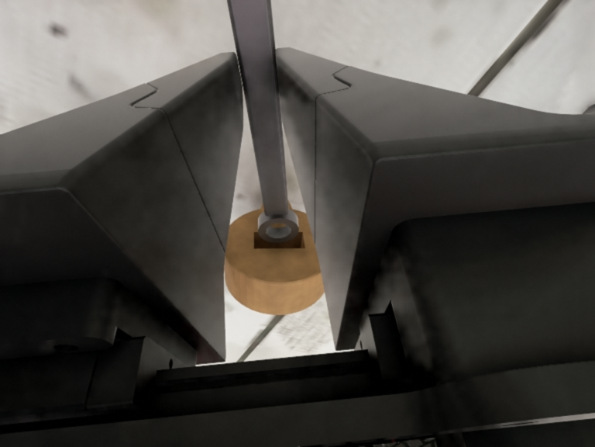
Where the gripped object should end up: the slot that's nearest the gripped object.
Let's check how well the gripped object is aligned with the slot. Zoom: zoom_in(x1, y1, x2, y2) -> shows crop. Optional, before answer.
zoom_in(160, 90, 380, 310)
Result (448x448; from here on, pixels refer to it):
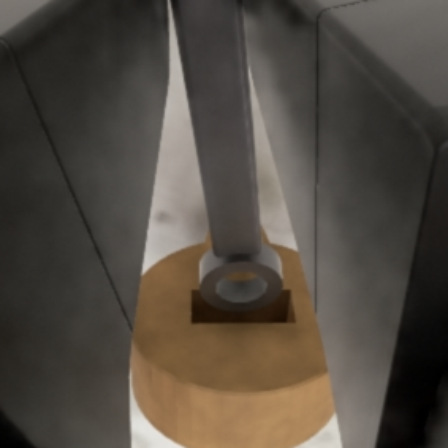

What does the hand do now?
Tilt the gripped object's rear end 6.8° to the right and 13.8° away from the viewer, pivoting on its leading end. Then slide it straight in.
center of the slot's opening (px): (242, 306)
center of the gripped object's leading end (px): (243, 300)
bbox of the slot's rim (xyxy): [190, 289, 296, 323]
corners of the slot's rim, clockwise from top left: (191, 289), (290, 289), (296, 322), (190, 323)
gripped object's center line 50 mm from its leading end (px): (218, 126)
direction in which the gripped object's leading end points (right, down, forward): [0.04, 0.61, 0.79]
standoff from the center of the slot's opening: 2 mm
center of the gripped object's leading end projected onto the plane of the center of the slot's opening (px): (243, 306)
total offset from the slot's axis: 0 mm
